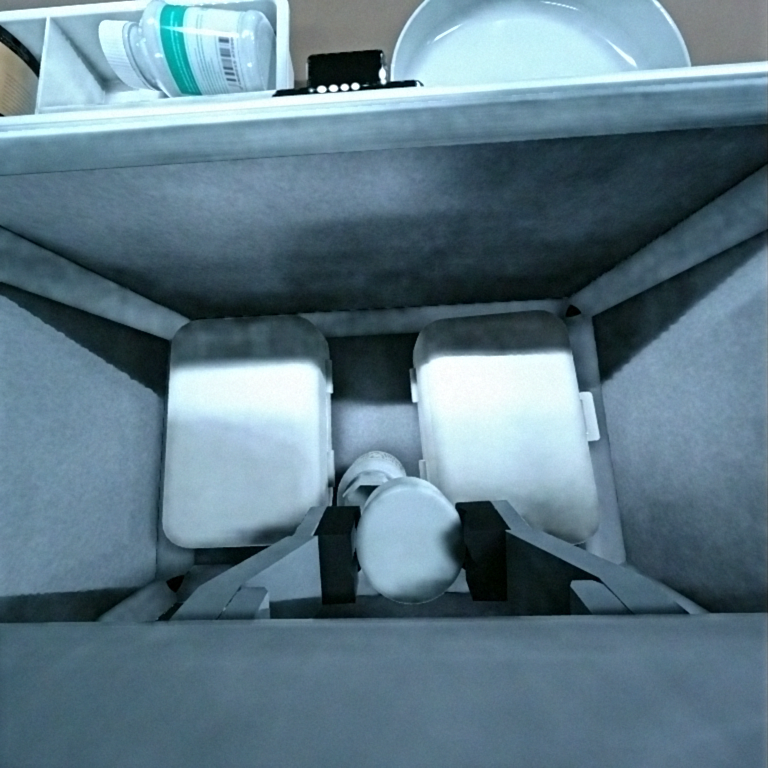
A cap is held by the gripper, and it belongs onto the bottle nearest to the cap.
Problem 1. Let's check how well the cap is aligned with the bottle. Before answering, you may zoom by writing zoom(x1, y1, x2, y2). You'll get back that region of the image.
zoom(280, 410, 510, 640)
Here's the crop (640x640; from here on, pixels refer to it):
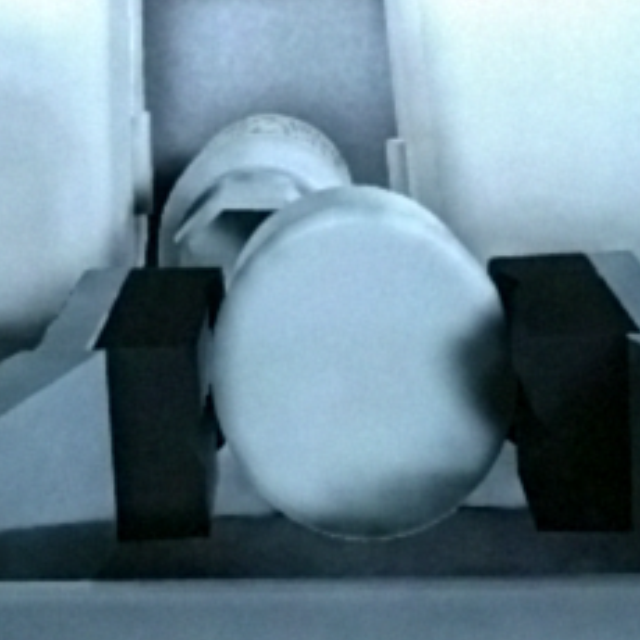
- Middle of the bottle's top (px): (251,284)
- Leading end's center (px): (354,321)
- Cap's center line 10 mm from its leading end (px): (360,353)
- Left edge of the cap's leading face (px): (224,313)
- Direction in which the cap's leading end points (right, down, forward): [0.02, 0.19, 0.98]
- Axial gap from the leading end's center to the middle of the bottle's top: 17.6 mm
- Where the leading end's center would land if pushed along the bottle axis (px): (346,270)
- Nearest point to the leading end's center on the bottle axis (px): (239,337)
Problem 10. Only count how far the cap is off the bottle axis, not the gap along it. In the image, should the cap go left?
Yes
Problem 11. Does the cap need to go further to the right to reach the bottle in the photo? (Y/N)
N
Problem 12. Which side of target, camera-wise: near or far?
Near.
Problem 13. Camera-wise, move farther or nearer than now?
Farther
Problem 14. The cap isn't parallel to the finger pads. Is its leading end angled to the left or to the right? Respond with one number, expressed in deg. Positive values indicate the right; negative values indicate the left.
-1.9
